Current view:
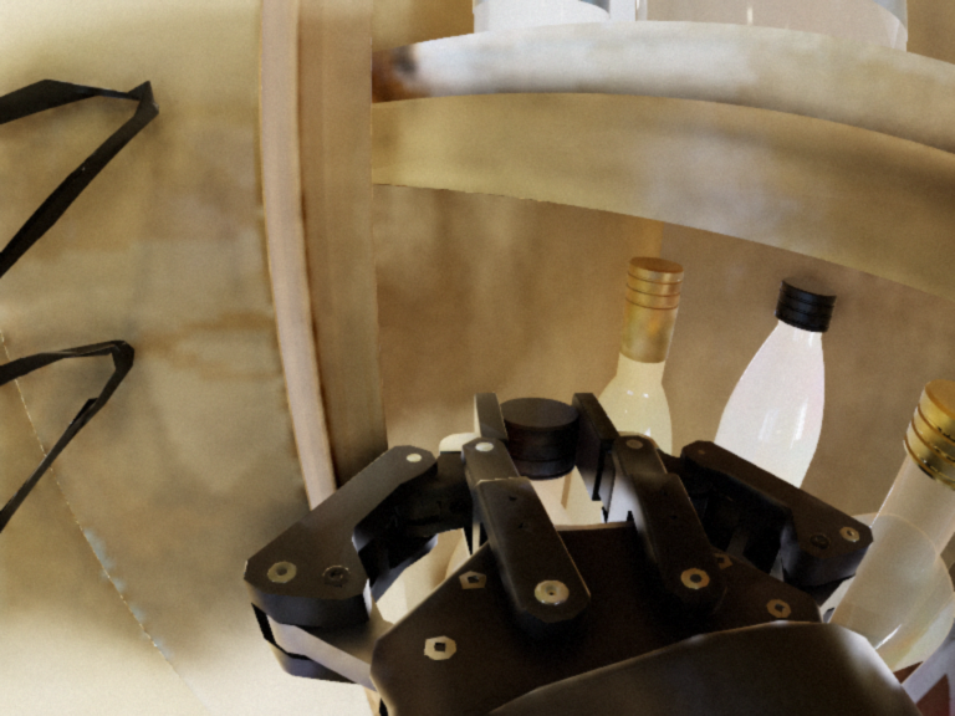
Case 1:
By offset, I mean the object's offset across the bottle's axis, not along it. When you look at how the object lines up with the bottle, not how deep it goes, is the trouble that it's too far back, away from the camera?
No

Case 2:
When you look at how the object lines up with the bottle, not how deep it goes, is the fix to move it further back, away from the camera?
Yes

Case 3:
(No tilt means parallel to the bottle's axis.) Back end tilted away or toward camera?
away
